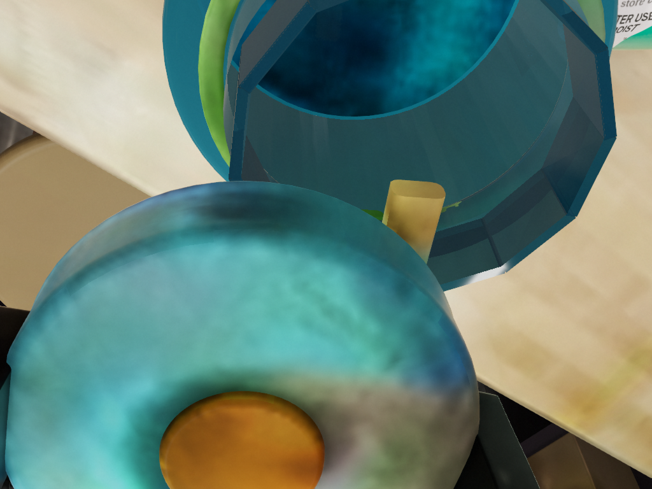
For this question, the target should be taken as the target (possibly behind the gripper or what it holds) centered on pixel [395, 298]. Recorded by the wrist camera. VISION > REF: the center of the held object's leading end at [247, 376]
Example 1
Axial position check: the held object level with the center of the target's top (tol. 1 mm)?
no
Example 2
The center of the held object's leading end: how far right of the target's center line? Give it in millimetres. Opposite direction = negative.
-26
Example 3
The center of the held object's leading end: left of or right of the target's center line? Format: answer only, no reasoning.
left
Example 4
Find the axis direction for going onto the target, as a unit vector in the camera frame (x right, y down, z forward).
[-0.06, -0.63, 0.77]
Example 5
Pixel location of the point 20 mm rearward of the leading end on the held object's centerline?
[244, 465]
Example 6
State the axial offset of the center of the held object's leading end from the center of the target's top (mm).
14 mm
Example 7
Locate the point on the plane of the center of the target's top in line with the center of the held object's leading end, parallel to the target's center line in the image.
[249, 313]
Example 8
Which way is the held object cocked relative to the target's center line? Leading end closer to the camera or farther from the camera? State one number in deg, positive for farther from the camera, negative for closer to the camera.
13
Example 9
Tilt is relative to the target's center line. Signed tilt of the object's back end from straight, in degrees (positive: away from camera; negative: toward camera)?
-13°
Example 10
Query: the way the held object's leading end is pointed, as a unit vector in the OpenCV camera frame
[-0.09, -0.44, 0.89]
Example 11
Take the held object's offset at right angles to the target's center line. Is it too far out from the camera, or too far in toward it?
Too far out from the camera, 1 mm.
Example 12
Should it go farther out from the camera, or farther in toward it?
Farther in toward the camera, 1 mm.
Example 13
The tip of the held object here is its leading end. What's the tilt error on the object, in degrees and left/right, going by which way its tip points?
2° left
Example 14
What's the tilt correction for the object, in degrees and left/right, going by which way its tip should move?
2° right
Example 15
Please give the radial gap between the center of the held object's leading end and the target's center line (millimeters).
26 mm
